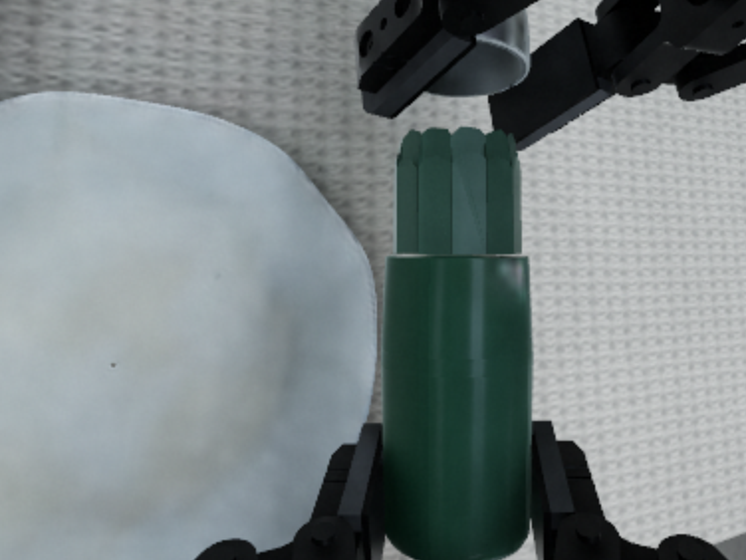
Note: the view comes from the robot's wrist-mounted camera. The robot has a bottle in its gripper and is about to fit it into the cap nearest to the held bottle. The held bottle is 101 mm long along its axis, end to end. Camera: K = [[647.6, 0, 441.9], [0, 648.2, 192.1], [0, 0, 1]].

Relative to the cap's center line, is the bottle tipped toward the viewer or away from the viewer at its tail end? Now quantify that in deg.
away, 10 degrees
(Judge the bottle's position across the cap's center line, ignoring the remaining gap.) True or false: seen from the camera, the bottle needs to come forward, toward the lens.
False
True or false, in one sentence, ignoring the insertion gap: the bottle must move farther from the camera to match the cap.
True, it must move farther from the camera.
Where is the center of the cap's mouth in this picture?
(458, 70)
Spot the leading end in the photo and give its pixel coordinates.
(456, 135)
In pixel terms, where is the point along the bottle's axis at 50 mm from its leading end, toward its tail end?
(456, 329)
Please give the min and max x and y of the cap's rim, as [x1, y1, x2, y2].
[395, 40, 521, 95]
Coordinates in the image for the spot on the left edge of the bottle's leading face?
(399, 135)
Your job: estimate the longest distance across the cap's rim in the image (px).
127 px
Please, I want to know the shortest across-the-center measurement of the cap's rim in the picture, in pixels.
54 px
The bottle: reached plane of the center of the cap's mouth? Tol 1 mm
no
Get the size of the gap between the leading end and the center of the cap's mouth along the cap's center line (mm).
19.4 mm
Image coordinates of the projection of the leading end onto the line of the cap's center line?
(457, 138)
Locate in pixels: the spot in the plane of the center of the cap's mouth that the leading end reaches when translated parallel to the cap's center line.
(457, 67)
